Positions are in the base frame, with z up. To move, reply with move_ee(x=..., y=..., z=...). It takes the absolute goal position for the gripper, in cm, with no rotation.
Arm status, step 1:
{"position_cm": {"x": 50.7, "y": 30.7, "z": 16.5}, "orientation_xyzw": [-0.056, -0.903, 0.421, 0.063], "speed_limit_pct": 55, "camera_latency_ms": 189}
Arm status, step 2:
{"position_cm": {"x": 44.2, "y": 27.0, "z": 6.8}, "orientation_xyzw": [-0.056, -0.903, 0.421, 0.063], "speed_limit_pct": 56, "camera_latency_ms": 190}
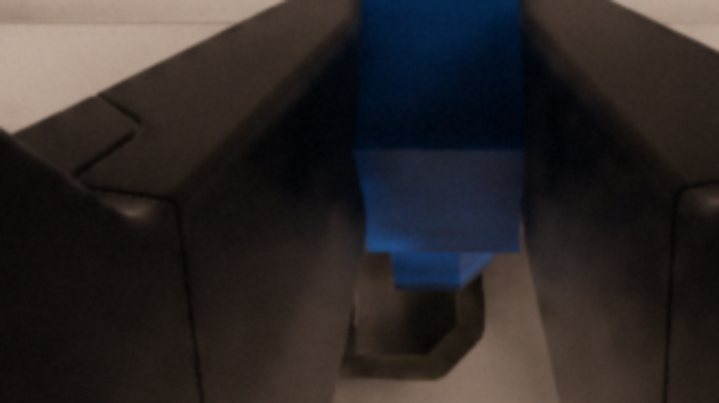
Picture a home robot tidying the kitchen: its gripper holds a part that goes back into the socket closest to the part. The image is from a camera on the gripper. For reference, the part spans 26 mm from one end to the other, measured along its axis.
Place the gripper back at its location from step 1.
move_ee(x=50.7, y=30.7, z=16.5)
